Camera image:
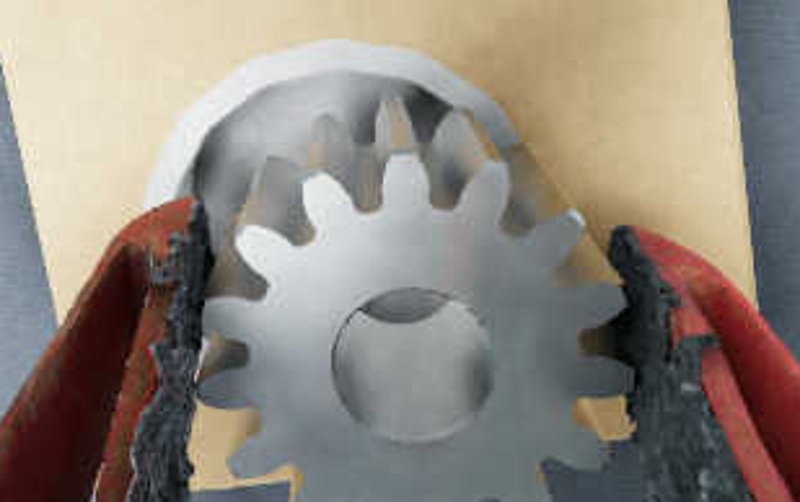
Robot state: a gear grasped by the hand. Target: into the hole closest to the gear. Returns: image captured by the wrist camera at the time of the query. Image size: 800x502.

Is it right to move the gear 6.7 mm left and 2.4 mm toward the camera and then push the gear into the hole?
Yes. It's already straight, so go ahead.
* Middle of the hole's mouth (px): (344, 242)
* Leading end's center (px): (399, 265)
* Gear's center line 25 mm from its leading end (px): (413, 364)
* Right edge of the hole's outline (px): (522, 232)
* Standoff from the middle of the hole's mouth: 2.4 mm
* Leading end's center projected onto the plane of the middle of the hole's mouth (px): (398, 258)
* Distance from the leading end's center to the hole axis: 7.1 mm
